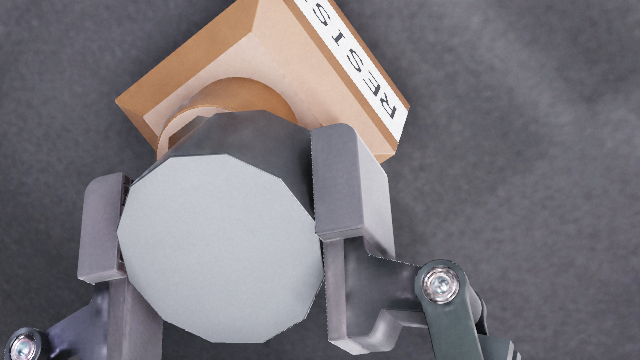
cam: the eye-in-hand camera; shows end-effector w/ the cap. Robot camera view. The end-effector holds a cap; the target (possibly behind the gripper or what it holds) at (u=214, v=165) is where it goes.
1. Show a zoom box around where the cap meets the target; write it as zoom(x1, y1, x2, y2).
zoom(60, 0, 400, 340)
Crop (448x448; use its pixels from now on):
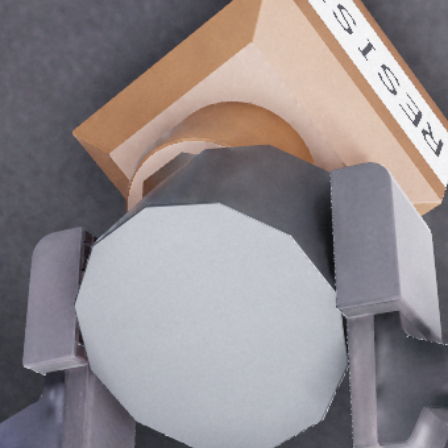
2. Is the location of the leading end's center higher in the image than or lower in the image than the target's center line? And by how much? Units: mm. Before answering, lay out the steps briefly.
Leading end at (258, 260), target at (203, 218)
Gap along the axis ≈ 3.9 mm
Pushed straight on, it lands at (265, 250)
Its miss has a component of 27.0 px toward the bottom of the picture
Scale that way ≈ 6.4 px/mm
Offset = 27.0 / 6.4 = 4.2 mm
Final answer: lower, 4.2 mm
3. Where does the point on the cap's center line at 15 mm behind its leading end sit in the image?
(226, 308)
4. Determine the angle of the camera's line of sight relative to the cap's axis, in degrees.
29 degrees
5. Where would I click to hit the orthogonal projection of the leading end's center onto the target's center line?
(194, 228)
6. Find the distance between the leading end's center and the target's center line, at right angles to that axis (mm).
10.1 mm
